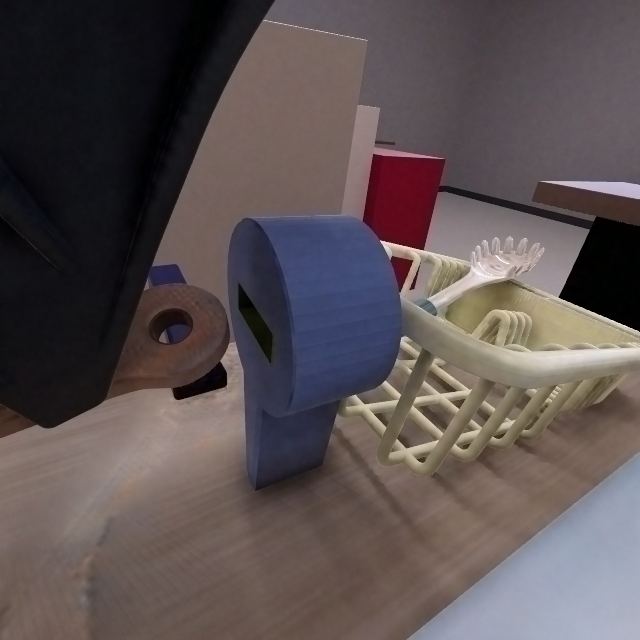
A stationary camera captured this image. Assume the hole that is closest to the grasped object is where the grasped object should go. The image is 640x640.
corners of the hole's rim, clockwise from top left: (238, 281), (272, 334), (270, 364), (238, 308)
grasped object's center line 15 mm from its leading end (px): (166, 335)
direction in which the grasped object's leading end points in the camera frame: [0.88, -0.33, 0.33]
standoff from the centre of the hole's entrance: 7 mm
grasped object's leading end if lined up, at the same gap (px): (226, 324)
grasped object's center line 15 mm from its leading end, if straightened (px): (163, 325)
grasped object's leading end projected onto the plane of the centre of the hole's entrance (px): (253, 311)
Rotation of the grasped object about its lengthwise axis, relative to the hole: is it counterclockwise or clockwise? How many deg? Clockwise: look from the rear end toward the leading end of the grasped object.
clockwise, 23.0°
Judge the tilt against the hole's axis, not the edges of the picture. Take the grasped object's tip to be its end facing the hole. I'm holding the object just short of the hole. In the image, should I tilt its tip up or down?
Down
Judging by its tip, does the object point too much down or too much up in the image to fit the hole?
up
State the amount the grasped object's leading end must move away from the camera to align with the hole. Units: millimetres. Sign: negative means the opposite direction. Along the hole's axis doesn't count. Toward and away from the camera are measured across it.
+2
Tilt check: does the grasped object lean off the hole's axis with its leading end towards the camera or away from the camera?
towards
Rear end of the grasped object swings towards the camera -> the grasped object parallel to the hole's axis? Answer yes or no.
yes
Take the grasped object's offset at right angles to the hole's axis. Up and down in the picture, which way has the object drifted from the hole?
Up
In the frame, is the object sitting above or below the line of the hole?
Above
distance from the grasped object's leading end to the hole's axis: 3 mm
